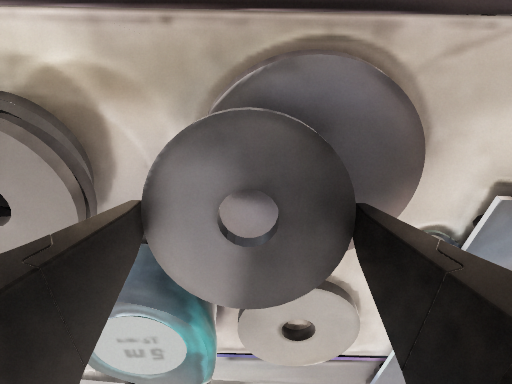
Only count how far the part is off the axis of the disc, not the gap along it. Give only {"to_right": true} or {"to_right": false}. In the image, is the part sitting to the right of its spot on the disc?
{"to_right": false}

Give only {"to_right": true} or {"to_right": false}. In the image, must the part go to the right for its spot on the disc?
{"to_right": true}

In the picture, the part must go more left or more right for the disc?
More right

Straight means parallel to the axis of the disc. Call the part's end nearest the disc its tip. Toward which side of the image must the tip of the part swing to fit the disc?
Right

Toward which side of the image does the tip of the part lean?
Left

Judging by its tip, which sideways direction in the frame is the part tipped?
Left

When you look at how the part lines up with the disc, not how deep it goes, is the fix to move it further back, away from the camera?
Yes

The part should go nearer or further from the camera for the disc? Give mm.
Further, 4 mm.

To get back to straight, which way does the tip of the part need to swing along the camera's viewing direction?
Toward the camera

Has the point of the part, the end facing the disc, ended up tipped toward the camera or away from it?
Away from it
